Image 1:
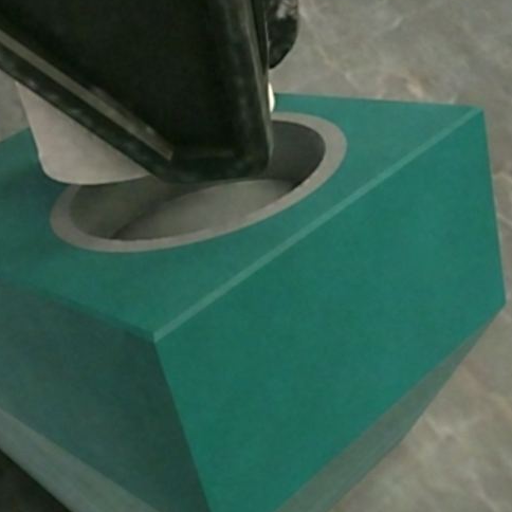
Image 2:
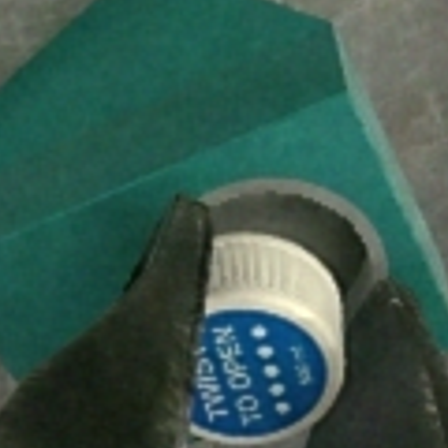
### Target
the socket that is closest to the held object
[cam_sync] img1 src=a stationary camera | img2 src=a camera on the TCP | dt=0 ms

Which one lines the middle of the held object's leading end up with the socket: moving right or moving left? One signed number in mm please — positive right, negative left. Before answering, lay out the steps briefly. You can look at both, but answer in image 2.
Leading end at (244, 313), socket at (269, 280)
Gap along the axis ≈ 5.7 mm
Pushed straight in, it lands at (244, 292)
Its miss has a component of 25.4 px left
Scale that way ≈ 6.13 px/mm
Offset = 25.4 / 6.13 = 4.1 mm
So: 4.1

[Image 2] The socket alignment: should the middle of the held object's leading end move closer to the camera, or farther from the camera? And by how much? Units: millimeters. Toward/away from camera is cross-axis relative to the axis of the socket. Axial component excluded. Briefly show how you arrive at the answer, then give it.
Image 2: leading end at (244, 313), socket at (269, 280)
Image 1: leading end at (156, 131), socket at (193, 174)
Let g be the gap along the axis, d the offset away from image 2's camera, and s the offset to the right in image 2
s ≈ -4.1 mm
In image 2 it looks 5.1 mm out along the axis: 0.58 g + 0.81 d + 0.02 s = 5.1
In image 1 it looks 6.6 mm out along the axis: 0.93 g - 0.08 d - 0.36 s = 6.6
Solving: g = 5.7 mm, d = 2.3 mm
So: Closer, 2.3 mm

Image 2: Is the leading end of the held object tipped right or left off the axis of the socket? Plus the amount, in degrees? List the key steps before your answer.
Leading end at (244, 313)
10 mm back along its center line: (243, 352)
If it were straight, that would be at (244, 353)
The difference has a component of 1.0 px left
At about 6.62 px/mm, that's 1.0 / 6.62 = 0.2 mm
Its rear end leans asin(0.2 / 10) = 1° that way, so its leading end points right
So: Right, 1°

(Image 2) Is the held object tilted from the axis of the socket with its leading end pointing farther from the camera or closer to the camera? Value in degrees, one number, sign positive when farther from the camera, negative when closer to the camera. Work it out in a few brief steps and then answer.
Leading end at (244, 313)
10 mm back along its center line: (243, 352)
If it were straight, that would be at (244, 353)
The difference has a component of 0.5 px closer to the camera
At about 5.07 px/mm, that's 0.5 / 5.07 = 0.1 mm
Its rear end leans asin(0.1 / 10) = 1° that way, so its leading end points farther from the camera
So: 1

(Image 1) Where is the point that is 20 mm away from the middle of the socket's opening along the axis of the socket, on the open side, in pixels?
(150, 22)

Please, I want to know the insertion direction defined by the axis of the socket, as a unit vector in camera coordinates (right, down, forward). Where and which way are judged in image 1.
[0.29, 0.85, 0.45]

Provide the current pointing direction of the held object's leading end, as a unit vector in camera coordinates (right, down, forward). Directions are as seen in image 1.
[0.28, 0.86, 0.44]

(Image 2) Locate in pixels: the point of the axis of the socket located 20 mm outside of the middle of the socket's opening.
(272, 359)

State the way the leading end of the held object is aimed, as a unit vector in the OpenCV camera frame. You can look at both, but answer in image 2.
[0.03, -0.43, 0.90]

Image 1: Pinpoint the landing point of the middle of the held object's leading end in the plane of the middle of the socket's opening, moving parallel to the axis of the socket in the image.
(168, 171)
